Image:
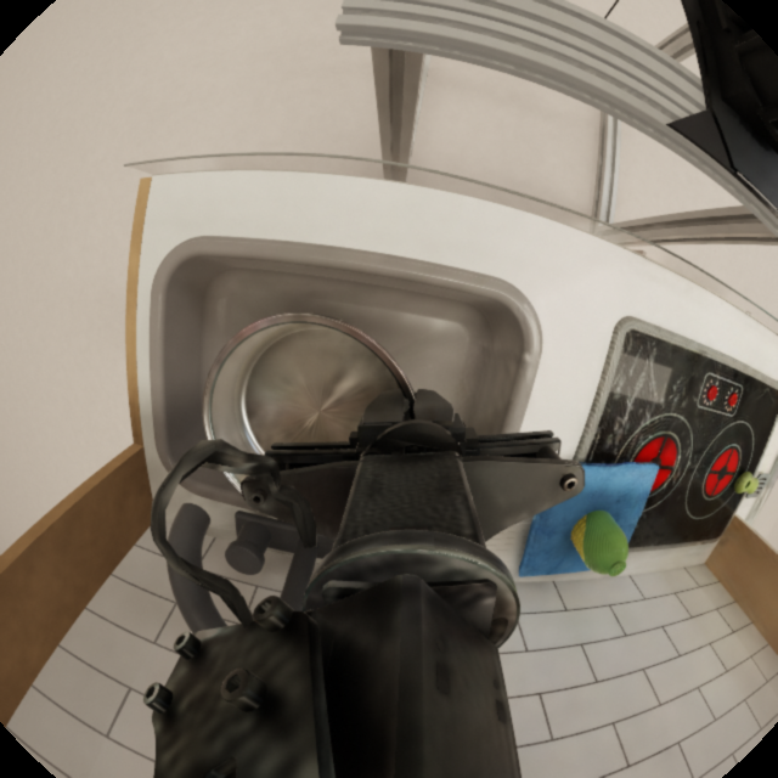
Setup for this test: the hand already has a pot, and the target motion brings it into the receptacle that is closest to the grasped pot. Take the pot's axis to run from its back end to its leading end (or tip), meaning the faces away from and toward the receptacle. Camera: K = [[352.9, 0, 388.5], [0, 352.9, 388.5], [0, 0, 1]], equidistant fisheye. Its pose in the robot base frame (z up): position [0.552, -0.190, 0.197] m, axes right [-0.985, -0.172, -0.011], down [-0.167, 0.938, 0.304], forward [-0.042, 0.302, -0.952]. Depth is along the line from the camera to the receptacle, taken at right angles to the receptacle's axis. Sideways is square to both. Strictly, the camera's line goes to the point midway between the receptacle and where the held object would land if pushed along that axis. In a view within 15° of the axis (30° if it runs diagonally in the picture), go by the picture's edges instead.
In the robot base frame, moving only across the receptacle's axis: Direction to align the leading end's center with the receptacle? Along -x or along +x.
+x

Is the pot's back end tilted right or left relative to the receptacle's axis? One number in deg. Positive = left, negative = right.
4.6

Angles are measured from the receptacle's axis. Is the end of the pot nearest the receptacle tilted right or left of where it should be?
right

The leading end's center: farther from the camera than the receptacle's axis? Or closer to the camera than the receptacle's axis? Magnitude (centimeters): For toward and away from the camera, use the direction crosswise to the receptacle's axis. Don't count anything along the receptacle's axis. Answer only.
1.2 cm closer

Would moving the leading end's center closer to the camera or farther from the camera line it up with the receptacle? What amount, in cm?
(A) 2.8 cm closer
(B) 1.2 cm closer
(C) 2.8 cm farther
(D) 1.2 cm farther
D

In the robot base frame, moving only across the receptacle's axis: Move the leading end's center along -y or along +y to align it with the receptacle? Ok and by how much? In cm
1.1 cm +y

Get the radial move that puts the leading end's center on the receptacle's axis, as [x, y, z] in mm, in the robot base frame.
[4.9, 11.1, 0.0]

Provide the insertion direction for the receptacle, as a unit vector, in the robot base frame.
[0.00, 0.00, -1.00]

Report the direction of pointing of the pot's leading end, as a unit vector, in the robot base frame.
[-0.07, 0.04, -1.00]
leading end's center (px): [320, 411]
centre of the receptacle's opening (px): [320, 406]
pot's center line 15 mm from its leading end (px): [311, 421]
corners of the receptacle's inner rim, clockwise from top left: [163, 249], [541, 305], [470, 537], [167, 479]
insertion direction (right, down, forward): [0.01, -0.30, 0.95]
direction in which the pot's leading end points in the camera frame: [0.08, -0.26, 0.96]
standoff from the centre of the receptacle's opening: 3.3 cm
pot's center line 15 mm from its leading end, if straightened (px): [313, 423]
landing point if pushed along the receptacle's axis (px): [331, 390]
